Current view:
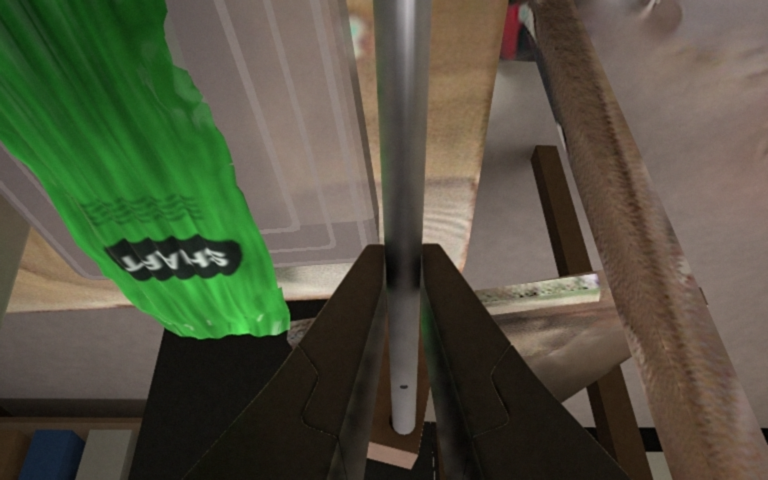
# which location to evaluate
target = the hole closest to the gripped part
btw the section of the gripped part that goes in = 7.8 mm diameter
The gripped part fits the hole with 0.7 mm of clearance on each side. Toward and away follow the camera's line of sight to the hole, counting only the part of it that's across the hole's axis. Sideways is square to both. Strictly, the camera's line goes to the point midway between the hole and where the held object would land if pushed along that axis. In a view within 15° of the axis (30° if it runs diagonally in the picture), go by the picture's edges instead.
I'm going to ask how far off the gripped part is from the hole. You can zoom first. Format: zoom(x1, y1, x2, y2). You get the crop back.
zoom(360, 370, 460, 470)
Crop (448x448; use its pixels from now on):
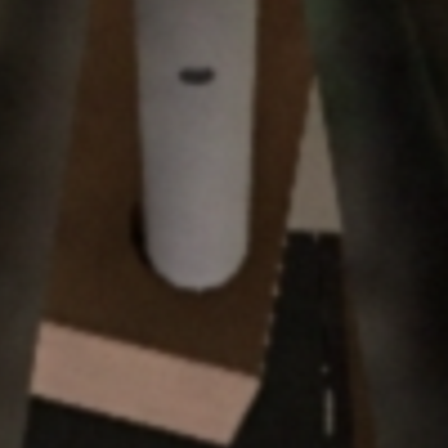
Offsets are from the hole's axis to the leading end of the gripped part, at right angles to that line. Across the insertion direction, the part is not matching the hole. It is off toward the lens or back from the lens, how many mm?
Toward the lens, 4 mm.
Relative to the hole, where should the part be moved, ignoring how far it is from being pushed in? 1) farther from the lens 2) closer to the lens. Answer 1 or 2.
1
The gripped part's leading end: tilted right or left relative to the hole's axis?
right
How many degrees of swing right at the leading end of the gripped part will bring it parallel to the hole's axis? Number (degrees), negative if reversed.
-8
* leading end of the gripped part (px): (196, 243)
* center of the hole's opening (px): (185, 227)
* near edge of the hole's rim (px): (164, 279)
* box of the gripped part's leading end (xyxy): [147, 193, 245, 293]
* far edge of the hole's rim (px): (205, 176)
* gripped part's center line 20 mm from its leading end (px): (196, 142)
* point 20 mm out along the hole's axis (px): (221, 133)
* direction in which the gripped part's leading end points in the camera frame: [0.03, 0.61, 0.79]
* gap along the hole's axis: 8 mm
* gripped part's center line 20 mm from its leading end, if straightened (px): (235, 145)
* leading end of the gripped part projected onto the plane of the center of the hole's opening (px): (181, 279)
